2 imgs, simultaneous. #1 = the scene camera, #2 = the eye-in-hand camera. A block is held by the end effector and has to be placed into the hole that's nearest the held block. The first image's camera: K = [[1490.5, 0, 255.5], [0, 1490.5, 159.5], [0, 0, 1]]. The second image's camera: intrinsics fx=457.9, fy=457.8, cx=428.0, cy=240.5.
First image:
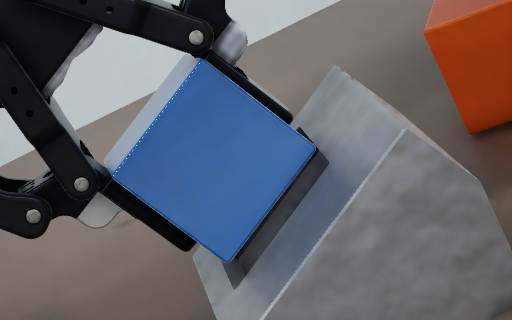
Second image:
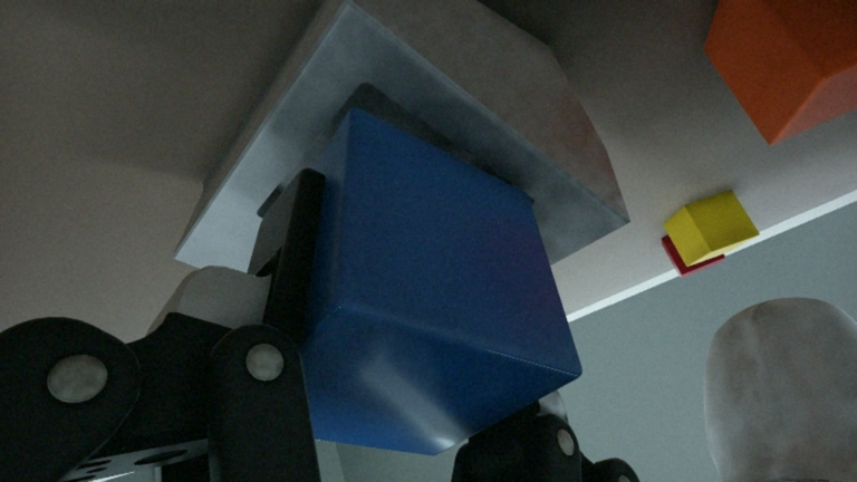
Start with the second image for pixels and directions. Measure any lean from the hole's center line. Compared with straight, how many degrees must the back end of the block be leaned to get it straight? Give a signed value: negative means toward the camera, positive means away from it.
+3°
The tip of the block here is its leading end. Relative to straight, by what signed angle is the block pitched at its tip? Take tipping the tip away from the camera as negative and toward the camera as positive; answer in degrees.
-3°
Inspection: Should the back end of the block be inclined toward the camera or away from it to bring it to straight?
The back end should be inclined 3° away from the camera.
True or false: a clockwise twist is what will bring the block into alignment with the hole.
True
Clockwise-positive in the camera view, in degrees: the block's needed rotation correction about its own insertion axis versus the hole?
6°
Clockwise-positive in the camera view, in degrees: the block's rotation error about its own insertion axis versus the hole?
-6°
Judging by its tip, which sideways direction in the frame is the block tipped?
Left
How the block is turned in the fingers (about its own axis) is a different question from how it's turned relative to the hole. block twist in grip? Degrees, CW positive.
-6°
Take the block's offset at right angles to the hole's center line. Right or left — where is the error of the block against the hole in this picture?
Right
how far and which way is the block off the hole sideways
1.1 mm right
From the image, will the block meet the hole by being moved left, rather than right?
Yes
